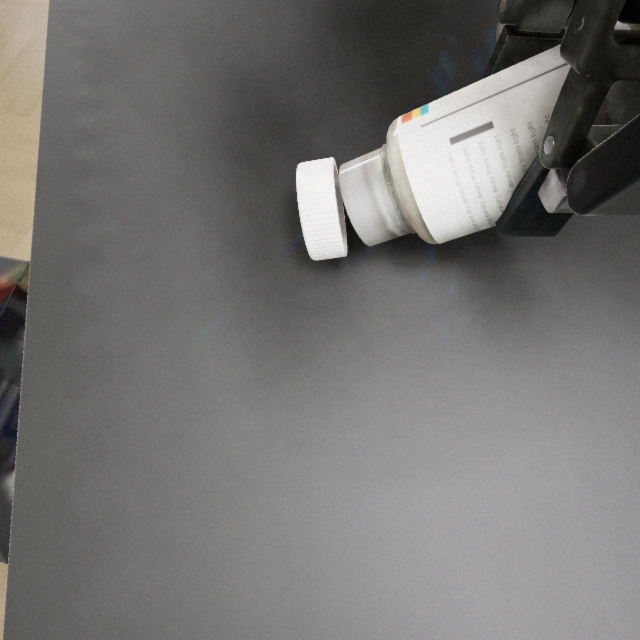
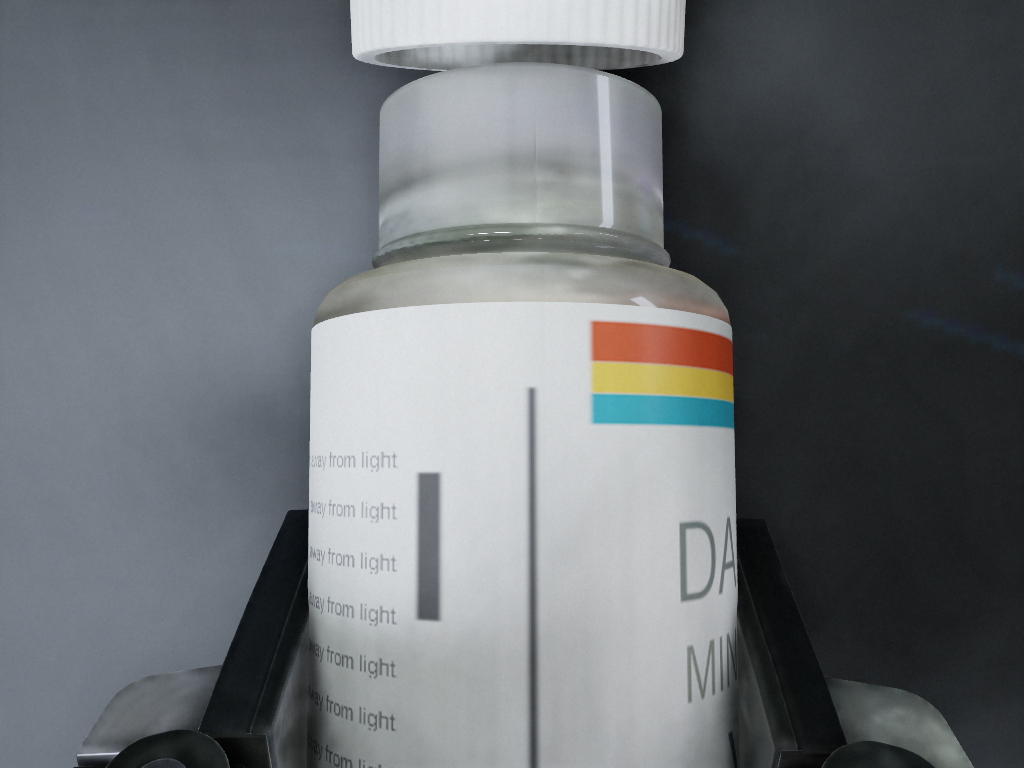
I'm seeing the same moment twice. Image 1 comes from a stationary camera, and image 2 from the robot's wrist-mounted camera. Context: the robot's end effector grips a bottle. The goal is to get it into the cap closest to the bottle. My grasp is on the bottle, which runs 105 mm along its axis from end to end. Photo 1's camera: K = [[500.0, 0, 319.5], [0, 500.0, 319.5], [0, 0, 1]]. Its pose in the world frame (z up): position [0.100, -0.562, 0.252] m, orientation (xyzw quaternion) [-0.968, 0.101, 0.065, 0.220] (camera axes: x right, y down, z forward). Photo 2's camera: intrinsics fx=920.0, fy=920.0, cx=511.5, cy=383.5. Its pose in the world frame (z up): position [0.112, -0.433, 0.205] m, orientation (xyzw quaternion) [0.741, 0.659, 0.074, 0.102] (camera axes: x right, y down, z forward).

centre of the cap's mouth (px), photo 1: (340, 207)
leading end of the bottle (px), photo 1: (358, 205)
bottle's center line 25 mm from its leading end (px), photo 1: (416, 182)
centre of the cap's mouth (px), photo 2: (517, 59)
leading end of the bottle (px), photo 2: (520, 121)
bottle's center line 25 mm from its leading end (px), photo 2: (521, 320)
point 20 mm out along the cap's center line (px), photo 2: (517, 225)
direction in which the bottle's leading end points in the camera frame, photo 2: [0.00, -1.00, 0.08]
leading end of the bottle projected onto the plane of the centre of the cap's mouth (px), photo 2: (520, 60)
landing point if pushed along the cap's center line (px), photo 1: (340, 208)

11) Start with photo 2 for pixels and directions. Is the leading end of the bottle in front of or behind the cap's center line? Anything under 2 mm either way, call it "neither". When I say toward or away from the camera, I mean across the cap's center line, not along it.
neither

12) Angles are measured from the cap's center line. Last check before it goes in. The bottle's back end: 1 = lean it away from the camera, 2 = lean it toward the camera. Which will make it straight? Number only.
1

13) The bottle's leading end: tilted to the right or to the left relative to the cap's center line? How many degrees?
0 degrees

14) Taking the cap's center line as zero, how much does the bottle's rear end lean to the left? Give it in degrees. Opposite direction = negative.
0
